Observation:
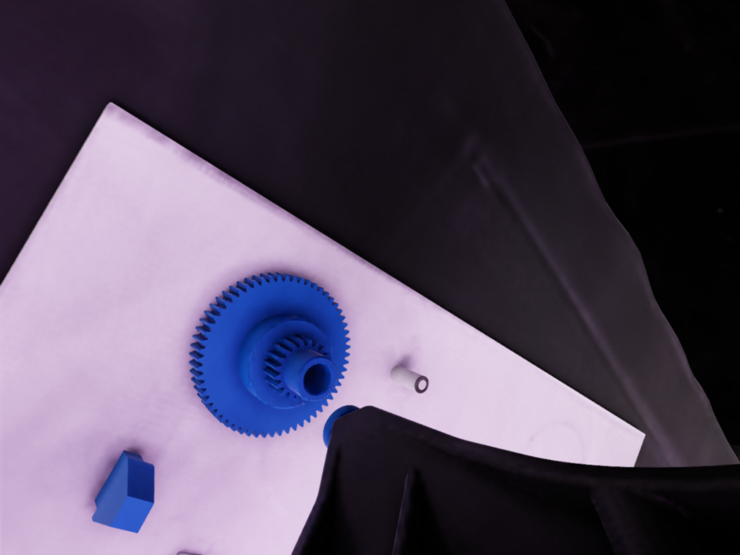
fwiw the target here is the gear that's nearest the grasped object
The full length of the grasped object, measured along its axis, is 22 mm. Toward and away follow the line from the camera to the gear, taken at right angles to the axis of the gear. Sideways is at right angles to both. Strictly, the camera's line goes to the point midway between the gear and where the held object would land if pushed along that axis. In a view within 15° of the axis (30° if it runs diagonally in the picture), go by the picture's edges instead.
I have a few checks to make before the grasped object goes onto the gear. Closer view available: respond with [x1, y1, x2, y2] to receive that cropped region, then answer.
[220, 310, 370, 460]
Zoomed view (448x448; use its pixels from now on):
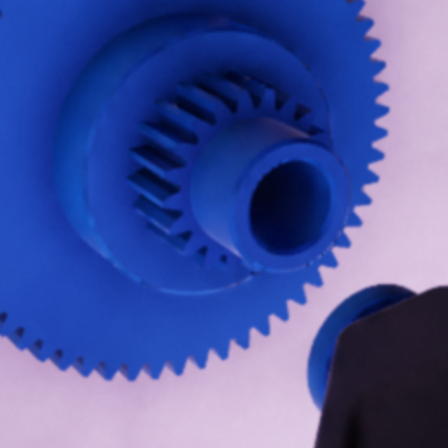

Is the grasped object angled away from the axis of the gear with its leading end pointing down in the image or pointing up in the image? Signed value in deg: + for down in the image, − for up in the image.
-1

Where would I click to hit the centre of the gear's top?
(293, 206)

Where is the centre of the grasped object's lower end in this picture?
(370, 354)

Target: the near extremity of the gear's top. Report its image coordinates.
(242, 173)

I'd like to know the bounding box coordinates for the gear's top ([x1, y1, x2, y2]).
[229, 138, 353, 274]

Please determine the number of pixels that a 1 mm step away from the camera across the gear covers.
7.6

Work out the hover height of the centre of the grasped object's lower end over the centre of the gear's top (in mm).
23.4 mm

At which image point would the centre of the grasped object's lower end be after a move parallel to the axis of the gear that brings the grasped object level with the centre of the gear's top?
(261, 279)

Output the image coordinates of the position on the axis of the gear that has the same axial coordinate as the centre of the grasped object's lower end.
(405, 271)
